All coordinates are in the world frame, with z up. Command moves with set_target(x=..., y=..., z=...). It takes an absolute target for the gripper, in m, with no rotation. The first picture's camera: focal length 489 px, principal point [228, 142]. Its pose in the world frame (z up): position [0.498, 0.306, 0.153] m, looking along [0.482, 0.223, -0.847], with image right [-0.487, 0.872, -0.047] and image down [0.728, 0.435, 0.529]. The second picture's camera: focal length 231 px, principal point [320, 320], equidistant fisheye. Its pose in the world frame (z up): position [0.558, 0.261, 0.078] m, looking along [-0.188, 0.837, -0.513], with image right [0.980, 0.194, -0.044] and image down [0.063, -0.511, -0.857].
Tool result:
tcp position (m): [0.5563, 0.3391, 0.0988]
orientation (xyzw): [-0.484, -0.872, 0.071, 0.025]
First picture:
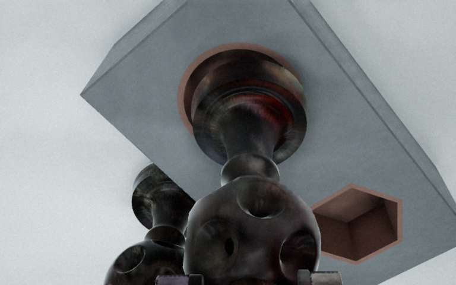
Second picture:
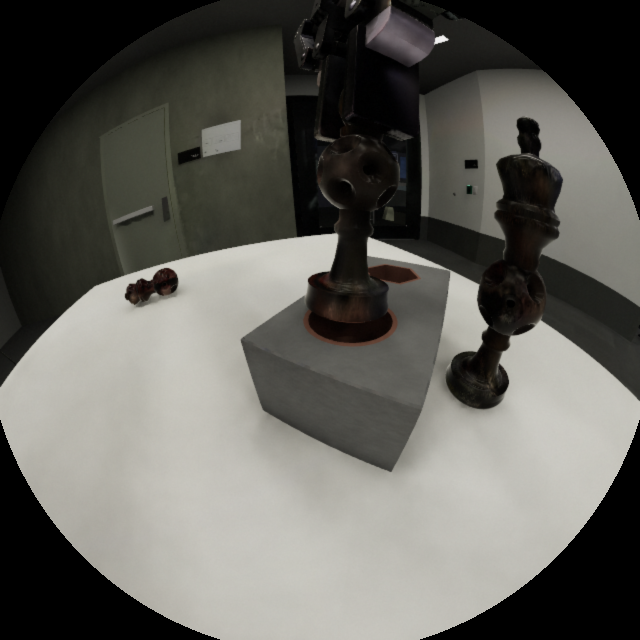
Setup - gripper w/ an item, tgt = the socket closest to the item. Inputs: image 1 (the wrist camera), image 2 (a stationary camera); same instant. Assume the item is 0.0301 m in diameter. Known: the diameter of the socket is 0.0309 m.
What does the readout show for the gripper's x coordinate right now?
0.5563 m
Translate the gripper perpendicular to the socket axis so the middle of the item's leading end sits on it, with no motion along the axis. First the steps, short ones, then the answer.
Now at [0.5563, 0.3391, 0.0988]
Move by [0.0018, -0.0017, 0.0000]
x: 0.5563 + 0.0018 = 0.5581
y: 0.3391 - 0.0017 = 0.3374
z: 0.0988 + 0.0000 = 0.0988
=> set_target(x=0.5581, y=0.3374, z=0.0988)
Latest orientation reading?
[-0.484, -0.872, 0.071, 0.025]
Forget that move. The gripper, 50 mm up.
set_target(x=0.5563, y=0.3391, z=0.1488)
